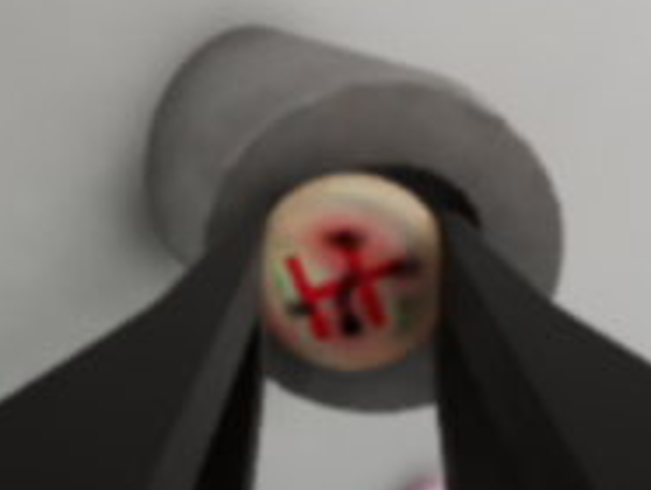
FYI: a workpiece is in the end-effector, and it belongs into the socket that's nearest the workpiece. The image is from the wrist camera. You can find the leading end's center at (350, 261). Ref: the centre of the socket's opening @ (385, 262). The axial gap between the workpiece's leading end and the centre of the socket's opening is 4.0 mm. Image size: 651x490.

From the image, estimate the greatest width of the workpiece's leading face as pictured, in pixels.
184 px

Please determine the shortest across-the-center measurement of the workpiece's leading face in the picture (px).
172 px

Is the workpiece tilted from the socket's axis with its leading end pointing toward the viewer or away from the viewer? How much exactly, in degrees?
away, 6°

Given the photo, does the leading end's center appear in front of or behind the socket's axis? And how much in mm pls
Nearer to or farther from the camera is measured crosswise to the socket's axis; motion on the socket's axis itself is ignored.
in front, 2.7 mm

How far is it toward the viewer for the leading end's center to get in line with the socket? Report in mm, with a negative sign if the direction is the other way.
-2.7

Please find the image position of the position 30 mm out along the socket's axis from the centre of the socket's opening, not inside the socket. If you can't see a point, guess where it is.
(404, 362)

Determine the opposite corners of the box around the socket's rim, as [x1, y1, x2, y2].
[280, 163, 488, 352]

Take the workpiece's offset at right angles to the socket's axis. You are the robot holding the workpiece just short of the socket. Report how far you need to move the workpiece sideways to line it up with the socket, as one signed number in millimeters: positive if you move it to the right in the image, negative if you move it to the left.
+5.0 mm

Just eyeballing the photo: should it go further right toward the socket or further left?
It should go further right.

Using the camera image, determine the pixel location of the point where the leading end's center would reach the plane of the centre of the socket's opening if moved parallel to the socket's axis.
(349, 250)
